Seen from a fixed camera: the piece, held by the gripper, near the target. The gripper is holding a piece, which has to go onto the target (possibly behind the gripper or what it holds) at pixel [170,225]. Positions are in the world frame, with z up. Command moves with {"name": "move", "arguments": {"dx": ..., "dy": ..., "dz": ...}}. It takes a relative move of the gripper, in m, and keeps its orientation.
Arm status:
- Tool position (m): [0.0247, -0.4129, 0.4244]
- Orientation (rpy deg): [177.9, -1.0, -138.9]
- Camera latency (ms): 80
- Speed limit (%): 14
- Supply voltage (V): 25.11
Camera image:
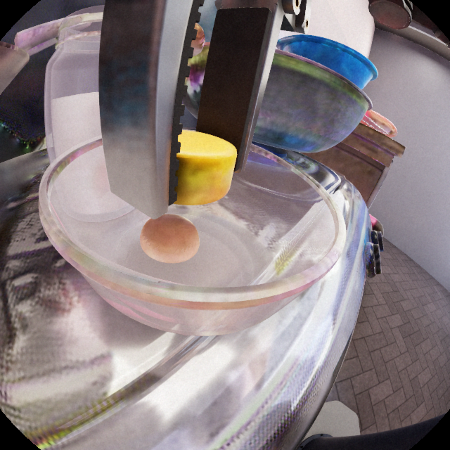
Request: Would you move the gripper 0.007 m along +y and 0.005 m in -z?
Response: {"name": "move", "arguments": {"dx": 0.0000, "dy": 0.0070, "dz": -0.0050}}
